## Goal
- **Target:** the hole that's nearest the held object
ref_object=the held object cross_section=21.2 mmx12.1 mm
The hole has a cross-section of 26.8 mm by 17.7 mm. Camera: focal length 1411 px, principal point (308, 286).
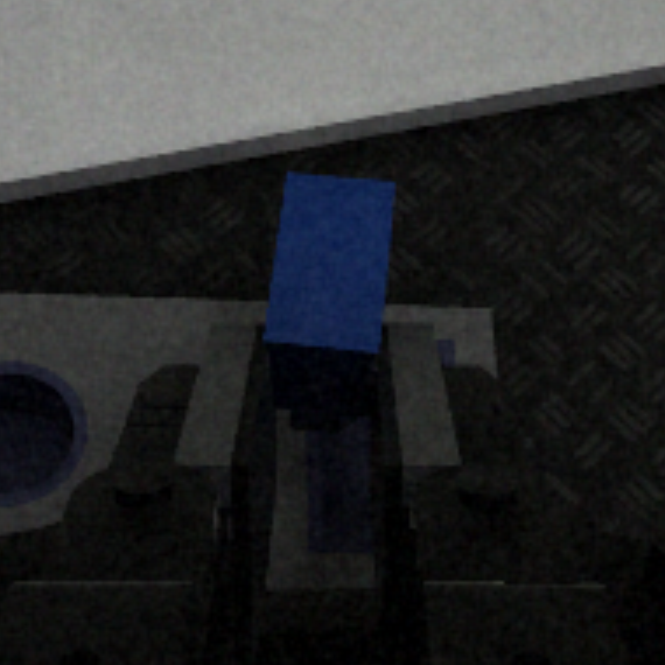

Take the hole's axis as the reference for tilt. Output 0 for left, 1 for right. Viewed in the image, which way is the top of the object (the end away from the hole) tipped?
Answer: 0
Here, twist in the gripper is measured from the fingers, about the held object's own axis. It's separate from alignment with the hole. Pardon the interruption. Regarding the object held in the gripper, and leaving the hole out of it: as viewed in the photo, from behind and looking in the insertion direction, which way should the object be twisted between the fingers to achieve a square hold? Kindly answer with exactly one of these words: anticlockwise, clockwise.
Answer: anticlockwise
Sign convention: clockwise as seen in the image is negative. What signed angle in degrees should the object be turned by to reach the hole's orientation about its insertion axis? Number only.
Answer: 7
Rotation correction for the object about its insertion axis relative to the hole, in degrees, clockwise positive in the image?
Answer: -7
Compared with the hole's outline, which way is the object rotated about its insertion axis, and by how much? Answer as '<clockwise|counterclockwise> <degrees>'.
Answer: clockwise 7
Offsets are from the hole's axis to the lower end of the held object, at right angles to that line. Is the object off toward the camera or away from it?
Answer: toward
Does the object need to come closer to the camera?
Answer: No.
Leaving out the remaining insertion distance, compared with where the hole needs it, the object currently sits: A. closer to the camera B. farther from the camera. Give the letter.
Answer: A
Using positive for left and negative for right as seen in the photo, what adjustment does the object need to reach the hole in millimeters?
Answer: -9.1 mm
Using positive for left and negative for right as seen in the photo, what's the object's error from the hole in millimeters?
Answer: +9.1 mm
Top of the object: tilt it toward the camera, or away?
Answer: Away
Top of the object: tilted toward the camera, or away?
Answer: Toward
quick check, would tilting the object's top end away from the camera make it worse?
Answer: no
